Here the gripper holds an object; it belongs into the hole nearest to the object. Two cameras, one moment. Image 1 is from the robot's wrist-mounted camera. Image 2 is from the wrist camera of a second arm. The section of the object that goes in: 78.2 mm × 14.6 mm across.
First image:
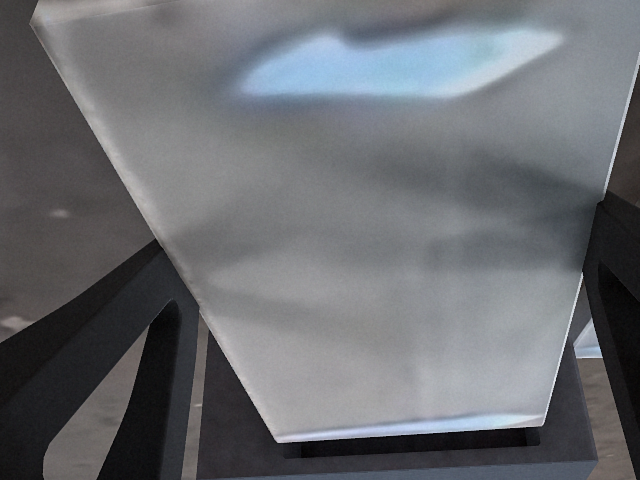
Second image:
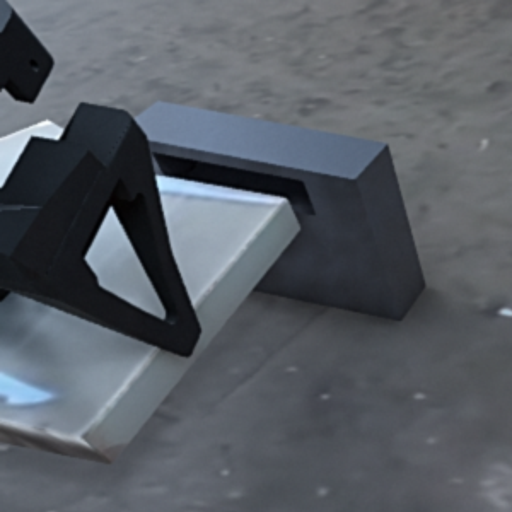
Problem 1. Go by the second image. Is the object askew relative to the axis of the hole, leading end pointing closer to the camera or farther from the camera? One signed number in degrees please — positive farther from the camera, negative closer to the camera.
-2

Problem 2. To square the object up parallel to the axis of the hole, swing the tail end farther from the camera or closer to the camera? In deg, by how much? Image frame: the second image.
closer, 2 degrees

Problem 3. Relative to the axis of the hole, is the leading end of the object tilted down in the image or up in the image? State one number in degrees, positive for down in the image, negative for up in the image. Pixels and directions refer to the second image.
-3

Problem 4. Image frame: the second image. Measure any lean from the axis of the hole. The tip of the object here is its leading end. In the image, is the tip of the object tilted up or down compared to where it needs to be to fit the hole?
up

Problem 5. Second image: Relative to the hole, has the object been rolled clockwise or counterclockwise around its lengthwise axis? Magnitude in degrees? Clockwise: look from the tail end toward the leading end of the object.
0 degrees

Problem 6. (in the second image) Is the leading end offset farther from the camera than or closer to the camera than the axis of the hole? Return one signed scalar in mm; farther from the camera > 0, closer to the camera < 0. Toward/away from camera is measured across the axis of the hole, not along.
0.2
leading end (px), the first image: (403, 412)
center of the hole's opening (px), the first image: (406, 427)
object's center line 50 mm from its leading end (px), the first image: (388, 334)
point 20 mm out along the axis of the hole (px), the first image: (402, 406)
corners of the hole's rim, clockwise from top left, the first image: (283, 410), (532, 395), (541, 445), (282, 459)
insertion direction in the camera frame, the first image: [0.16, 0.52, 0.84]
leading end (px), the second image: (220, 199)
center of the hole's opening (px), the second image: (234, 184)
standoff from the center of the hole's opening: 13.2 mm
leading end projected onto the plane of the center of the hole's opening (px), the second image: (235, 185)
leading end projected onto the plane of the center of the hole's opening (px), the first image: (406, 425)
